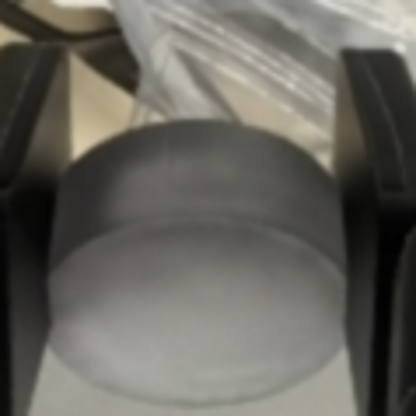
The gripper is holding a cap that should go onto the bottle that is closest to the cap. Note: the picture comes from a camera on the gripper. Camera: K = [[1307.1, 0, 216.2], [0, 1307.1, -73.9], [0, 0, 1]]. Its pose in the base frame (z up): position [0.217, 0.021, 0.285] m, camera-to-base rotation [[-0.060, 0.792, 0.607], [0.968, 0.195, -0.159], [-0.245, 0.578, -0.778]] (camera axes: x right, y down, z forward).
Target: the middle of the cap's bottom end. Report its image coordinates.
(196, 218)
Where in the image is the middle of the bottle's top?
(231, 161)
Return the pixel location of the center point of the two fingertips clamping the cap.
(199, 136)
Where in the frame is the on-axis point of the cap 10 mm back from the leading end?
(196, 304)
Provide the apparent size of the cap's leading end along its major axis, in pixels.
301 px
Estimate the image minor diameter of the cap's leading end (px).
196 px
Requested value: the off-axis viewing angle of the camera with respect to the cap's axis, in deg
50.6°
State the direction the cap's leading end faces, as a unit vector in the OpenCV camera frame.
[-0.01, -0.62, 0.79]
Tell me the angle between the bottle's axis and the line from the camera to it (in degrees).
48.2°
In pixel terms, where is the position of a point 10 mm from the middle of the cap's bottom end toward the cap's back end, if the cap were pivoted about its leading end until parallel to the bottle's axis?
(168, 299)
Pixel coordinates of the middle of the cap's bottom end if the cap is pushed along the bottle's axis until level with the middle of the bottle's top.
(213, 170)
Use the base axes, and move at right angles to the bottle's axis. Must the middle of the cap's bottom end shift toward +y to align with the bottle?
Yes
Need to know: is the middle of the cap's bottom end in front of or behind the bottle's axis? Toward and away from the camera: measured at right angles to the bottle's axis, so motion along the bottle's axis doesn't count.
Behind
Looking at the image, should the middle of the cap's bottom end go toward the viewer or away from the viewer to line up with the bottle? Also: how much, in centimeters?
Toward, 0.21 cm
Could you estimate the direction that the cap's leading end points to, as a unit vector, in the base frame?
[-0.01, -0.26, -0.97]
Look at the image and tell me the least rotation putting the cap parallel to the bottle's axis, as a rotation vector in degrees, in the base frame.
[15, -1, 0]
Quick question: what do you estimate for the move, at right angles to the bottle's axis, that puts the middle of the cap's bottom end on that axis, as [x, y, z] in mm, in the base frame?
[-1.9, 1.8, 0.0]
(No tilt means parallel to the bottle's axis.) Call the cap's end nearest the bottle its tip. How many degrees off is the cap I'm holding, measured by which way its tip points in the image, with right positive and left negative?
-14.7°
